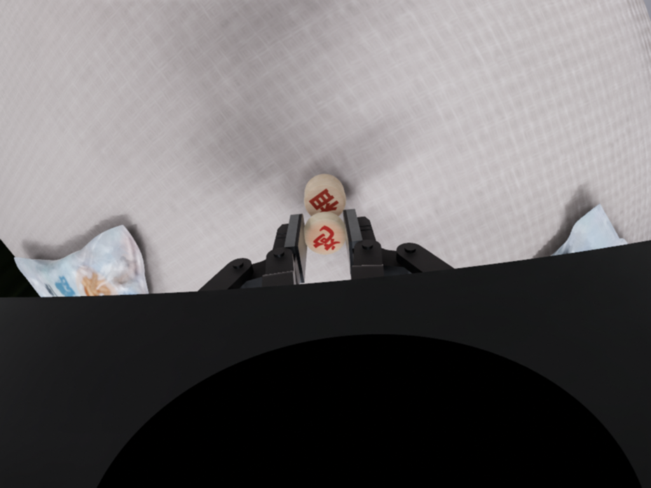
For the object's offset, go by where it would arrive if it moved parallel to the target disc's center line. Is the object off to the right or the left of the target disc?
It's off to the right.

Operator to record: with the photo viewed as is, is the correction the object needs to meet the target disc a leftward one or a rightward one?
Leftward

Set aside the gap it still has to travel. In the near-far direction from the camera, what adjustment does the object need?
Move it nearer the camera.

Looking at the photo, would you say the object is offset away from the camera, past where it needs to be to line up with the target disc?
Yes
